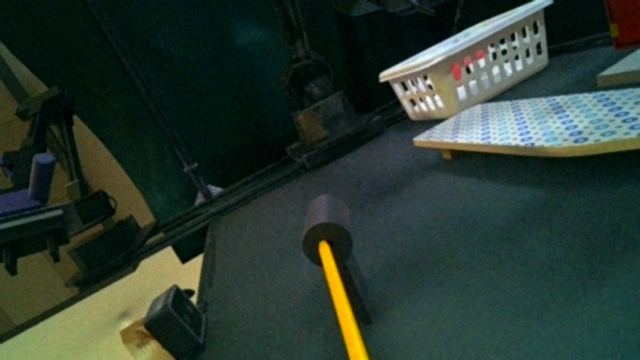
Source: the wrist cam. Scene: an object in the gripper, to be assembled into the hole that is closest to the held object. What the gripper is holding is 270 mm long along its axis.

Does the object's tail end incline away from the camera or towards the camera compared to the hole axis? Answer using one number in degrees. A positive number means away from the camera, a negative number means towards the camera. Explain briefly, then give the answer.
Leading end at (322, 241)
50 mm back along its center line: (337, 289)
If it were straight, that would be at (319, 289)
The difference has a component of 0.9 px away from the camera
At about 1.8 px/mm, that's 0.9 / 1.8 = 0.5 mm
Its tail end leans asin(0.5 / 50) = 1° that way, so its leading end points towards the camera
=> 1
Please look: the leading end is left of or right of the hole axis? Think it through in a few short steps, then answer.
Leading end at (322, 241), hole at (327, 245)
Gap along the axis ≈ 1.1 mm
Pushed straight in, it lands at (322, 240)
Its miss has a component of 5.4 px left
Scale that way ≈ 1.61 px/mm
Offset = 5.4 / 1.61 = 3.4 mm
=> left
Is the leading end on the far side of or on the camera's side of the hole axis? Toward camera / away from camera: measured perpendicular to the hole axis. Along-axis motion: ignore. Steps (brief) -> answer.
Leading end at (322, 241), hole at (327, 245)
Gap along the axis ≈ 1.1 mm
Pushed straight in, it lands at (322, 240)
Its miss has a component of 4.3 px towards the camera
Scale that way ≈ 1.46 px/mm
Offset = 4.3 / 1.46 = 2.9 mm
=> camera's side
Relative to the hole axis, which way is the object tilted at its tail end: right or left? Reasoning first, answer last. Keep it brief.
Leading end at (322, 241)
50 mm back along its center line: (337, 289)
If it were straight, that would be at (319, 289)
The difference has a component of 17.9 px right
At about 2.07 px/mm, that's 17.9 / 2.07 = 8.6 mm
Its tail end leans asin(8.6 / 50) = 10° that way, so its leading end points left
=> right
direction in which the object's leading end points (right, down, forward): [-0.14, -0.30, 0.94]
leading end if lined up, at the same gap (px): (327, 246)
